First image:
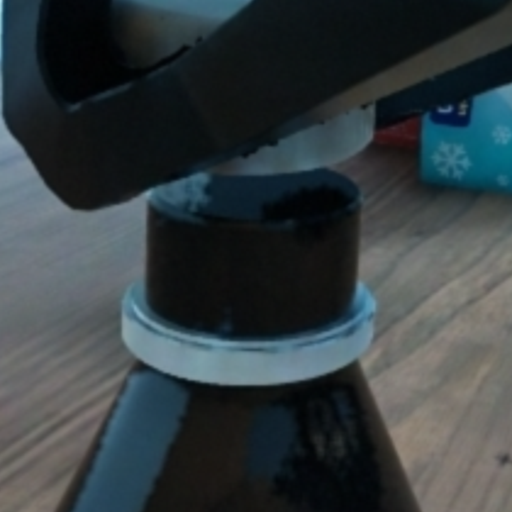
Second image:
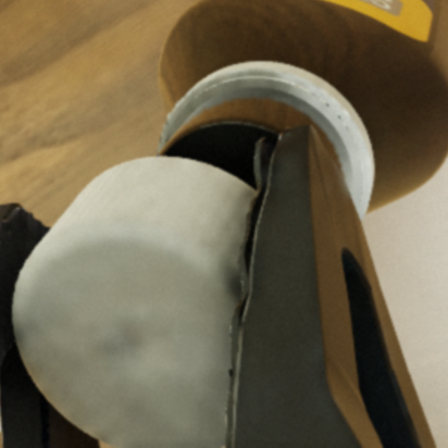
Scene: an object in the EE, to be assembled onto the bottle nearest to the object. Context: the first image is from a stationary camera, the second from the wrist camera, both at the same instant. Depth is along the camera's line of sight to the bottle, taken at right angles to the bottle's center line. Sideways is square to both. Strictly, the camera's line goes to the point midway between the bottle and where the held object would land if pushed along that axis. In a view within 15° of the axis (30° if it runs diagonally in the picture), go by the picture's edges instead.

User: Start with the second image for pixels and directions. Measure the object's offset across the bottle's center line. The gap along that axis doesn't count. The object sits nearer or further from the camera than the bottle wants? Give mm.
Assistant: Further, 5.7 mm.
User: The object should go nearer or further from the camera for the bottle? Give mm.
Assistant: Nearer, 5.7 mm.
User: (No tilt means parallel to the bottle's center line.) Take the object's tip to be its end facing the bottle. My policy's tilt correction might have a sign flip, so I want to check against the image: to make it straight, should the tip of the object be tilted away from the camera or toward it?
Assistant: The tip should be tilted away from the camera.
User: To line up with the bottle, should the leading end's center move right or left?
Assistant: Right
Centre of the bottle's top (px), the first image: (257, 186)
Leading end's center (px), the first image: (237, 123)
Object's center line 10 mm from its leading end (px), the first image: (241, 38)
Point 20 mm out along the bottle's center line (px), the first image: (266, 20)
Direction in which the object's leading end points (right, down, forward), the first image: [-0.11, 0.94, 0.31]
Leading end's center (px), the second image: (181, 272)
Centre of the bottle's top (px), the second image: (238, 215)
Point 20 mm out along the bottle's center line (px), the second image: (196, 289)
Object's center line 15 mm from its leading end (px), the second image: (137, 346)
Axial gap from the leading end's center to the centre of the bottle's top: 9.1 mm
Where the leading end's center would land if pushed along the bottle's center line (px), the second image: (201, 240)
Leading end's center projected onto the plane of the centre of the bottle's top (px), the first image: (233, 200)
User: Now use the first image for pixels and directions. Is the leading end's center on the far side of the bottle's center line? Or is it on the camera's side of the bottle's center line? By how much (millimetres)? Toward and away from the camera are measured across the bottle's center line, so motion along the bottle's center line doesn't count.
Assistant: Camera's side, 5.6 mm
